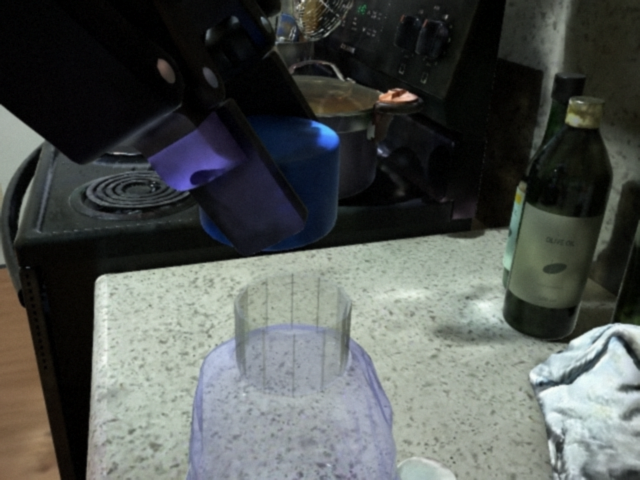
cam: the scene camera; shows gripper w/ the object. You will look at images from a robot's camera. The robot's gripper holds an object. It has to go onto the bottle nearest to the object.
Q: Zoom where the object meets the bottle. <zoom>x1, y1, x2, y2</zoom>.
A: <zoom>90, 80, 410, 400</zoom>
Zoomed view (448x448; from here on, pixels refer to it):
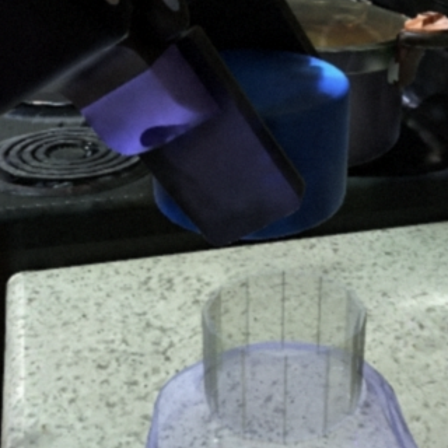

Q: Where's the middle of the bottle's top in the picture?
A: (284, 309)

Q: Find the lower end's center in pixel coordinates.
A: (250, 194)

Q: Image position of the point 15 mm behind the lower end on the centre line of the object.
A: (249, 131)

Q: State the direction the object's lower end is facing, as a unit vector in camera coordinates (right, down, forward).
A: [-0.03, 0.87, 0.50]

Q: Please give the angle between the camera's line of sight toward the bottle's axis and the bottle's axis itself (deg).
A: 59

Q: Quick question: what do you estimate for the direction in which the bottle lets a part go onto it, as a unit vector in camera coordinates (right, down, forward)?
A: [-0.03, 0.90, 0.43]

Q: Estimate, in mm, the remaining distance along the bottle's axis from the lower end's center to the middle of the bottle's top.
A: 22.1 mm

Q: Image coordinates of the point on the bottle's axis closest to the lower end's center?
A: (286, 218)

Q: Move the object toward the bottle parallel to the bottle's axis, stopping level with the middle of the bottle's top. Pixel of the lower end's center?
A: (251, 281)

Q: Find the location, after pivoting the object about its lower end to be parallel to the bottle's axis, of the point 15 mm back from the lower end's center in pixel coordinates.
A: (250, 129)

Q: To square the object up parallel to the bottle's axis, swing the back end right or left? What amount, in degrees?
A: 0°

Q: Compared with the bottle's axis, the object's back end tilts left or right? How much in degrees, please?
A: 0°

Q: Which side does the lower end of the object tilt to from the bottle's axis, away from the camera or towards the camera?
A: Away

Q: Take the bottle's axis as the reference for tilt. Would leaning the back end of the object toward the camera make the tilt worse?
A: Yes

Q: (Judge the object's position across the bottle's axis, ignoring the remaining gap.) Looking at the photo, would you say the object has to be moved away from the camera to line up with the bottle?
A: No
